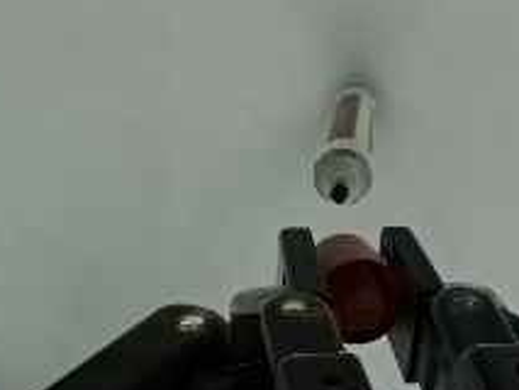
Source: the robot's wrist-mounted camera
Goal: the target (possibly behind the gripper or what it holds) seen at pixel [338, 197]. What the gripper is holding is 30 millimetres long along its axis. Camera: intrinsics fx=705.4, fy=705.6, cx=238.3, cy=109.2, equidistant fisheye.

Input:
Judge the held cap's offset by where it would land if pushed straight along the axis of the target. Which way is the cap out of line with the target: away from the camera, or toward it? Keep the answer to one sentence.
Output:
It is out of line away from the camera.
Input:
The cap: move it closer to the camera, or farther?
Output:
Closer
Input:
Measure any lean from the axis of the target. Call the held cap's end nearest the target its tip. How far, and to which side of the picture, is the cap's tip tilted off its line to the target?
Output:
11° to the left
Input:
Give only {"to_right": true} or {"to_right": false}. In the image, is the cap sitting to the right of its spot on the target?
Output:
{"to_right": true}
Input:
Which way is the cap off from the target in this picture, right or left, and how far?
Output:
Right, 3.8 mm
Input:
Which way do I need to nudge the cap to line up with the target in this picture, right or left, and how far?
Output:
Left, 3.8 mm
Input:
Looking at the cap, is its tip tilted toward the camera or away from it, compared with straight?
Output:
away
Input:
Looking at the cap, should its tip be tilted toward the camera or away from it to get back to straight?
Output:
toward
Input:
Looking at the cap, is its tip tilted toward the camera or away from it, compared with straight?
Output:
away
